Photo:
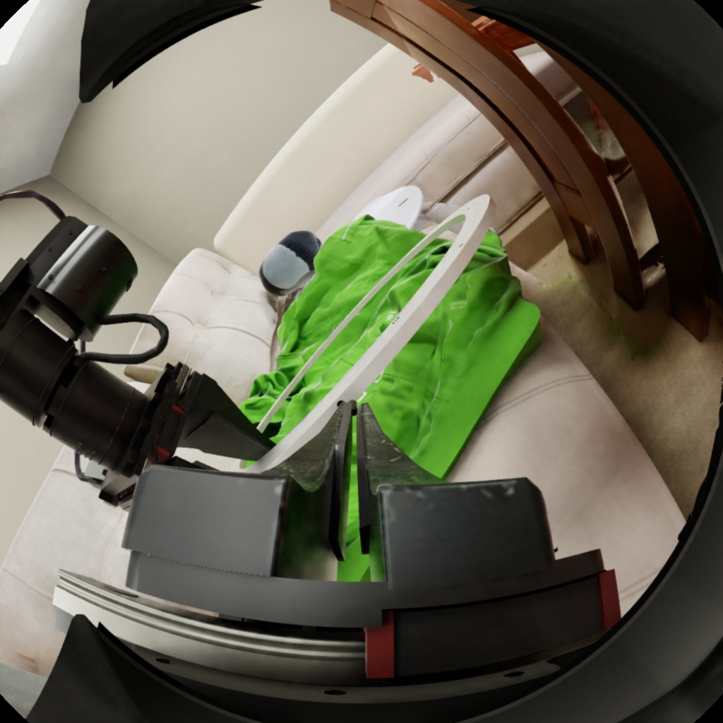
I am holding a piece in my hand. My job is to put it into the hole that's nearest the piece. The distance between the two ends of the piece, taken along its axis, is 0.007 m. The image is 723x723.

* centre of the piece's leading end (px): (352, 403)
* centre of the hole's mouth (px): (341, 404)
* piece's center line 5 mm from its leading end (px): (352, 409)
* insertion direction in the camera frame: [-0.03, -0.23, 0.97]
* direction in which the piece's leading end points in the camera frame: [-0.05, -0.49, 0.87]
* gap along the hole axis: 5 mm
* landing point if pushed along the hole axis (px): (352, 399)
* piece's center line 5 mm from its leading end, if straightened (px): (352, 407)
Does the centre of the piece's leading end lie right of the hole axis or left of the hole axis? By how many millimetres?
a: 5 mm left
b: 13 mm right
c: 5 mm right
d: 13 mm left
c
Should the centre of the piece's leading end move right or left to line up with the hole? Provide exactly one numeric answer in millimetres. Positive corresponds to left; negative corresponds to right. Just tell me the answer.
5
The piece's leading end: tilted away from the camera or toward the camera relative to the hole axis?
toward
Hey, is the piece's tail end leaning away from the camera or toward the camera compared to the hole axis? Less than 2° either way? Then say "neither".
away
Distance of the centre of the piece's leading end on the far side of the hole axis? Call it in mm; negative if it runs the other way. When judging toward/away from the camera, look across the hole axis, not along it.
-3
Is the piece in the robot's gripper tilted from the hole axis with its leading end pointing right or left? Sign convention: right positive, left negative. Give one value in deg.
-2
